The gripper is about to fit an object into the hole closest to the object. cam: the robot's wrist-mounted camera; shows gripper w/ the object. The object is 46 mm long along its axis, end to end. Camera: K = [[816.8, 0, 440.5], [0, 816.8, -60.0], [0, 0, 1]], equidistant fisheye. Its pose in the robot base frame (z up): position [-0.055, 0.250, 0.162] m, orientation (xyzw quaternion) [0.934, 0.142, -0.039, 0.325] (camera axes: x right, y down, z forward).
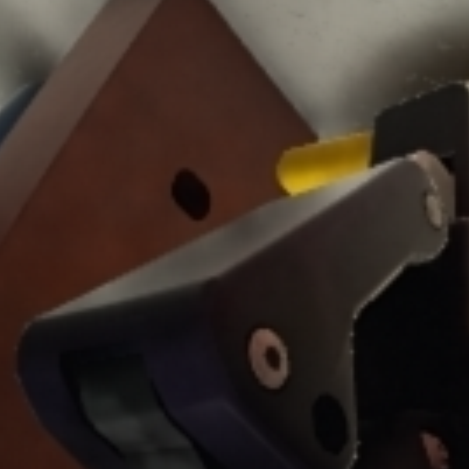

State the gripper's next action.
Move the object 4.5 mm towards the camera. Then guide it straight in.
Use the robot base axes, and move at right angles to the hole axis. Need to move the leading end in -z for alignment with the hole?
no
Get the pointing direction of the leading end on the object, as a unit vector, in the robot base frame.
[-0.74, -0.67, 0.03]
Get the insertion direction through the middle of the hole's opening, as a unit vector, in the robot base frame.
[-0.73, -0.68, 0.00]
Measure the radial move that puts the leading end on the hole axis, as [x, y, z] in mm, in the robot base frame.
[-2.1, 2.3, 3.3]
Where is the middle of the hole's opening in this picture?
(191, 195)
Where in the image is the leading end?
(287, 177)
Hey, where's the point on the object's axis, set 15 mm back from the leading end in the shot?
(341, 166)
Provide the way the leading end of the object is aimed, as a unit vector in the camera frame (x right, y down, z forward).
[-0.87, 0.31, 0.37]
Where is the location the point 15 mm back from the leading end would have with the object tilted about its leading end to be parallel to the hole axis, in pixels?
(340, 167)
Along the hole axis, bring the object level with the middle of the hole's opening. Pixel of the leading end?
(204, 191)
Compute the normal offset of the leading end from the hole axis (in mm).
4.5
